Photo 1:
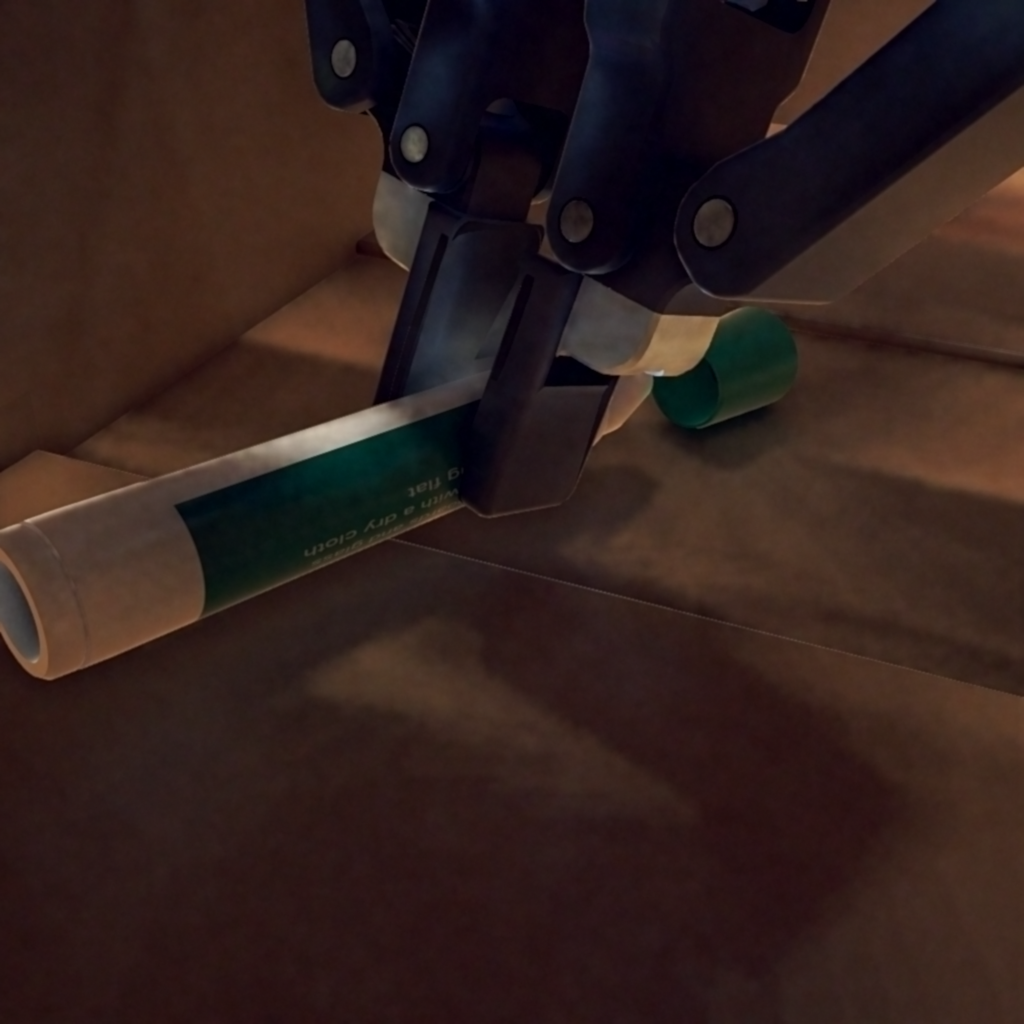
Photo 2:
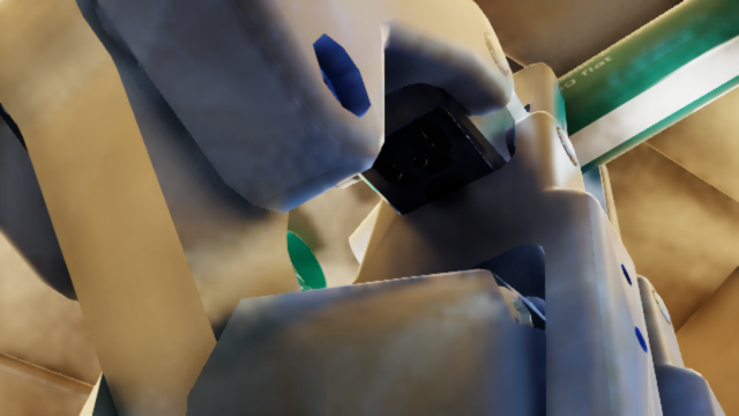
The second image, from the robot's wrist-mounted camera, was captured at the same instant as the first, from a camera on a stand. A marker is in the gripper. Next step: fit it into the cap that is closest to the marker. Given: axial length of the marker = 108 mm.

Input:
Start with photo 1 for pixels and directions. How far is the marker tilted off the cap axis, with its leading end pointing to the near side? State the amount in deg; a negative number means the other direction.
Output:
0
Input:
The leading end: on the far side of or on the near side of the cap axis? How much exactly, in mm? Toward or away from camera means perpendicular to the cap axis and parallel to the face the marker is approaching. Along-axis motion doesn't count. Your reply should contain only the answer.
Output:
0.0 mm
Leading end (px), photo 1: (634, 376)
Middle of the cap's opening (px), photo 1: (684, 386)
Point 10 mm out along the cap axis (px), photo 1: (650, 400)
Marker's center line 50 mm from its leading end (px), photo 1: (416, 458)
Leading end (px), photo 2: (360, 254)
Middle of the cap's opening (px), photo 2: (305, 262)
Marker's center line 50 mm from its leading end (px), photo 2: (583, 119)
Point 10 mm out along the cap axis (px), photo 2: (344, 237)
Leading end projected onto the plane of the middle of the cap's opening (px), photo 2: (314, 282)
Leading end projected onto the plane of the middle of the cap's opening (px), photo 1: (674, 360)
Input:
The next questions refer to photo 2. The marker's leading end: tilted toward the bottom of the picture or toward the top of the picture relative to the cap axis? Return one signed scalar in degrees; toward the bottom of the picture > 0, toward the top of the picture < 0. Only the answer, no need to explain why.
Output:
-1
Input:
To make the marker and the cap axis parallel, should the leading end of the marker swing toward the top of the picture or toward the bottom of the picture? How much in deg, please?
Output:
Down, 1°
